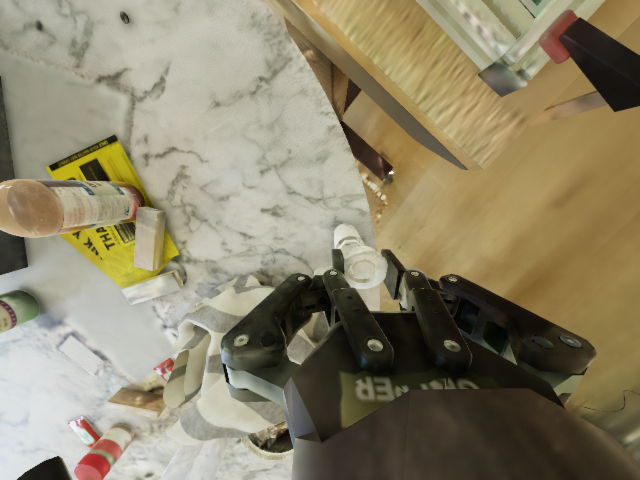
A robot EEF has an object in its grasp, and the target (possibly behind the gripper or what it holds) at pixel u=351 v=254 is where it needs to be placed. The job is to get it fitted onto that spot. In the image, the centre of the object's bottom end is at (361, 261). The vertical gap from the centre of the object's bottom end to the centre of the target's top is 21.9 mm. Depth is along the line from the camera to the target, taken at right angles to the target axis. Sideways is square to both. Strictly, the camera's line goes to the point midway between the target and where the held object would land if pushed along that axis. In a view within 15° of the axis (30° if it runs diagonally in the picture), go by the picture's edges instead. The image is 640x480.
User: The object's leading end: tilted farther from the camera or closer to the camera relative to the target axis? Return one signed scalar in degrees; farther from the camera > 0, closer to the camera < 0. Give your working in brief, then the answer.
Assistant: Leading end at (361, 261)
10 mm back along its center line: (363, 269)
If it were straight, that would be at (363, 265)
The difference has a component of 4.1 px farther from the camera
At about 1.3 px/mm, that's 4.1 / 1.3 = 3.2 mm
Its back end leans asin(3.2 / 10) = 19° that way, so its leading end points closer to the camera
Answer: -19
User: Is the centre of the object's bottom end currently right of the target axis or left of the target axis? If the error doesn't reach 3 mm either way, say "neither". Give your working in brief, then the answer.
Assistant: Leading end at (361, 261), target at (351, 254)
Gap along the axis ≈ 21.9 mm
Pushed straight on, it lands at (357, 252)
Its miss has a component of 6.5 px right
Scale that way ≈ 1.17 px/mm
Offset = 6.5 / 1.17 = 5.6 mm
Answer: Right
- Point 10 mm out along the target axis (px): (352, 258)
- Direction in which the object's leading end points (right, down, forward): [0.01, -0.54, 0.84]
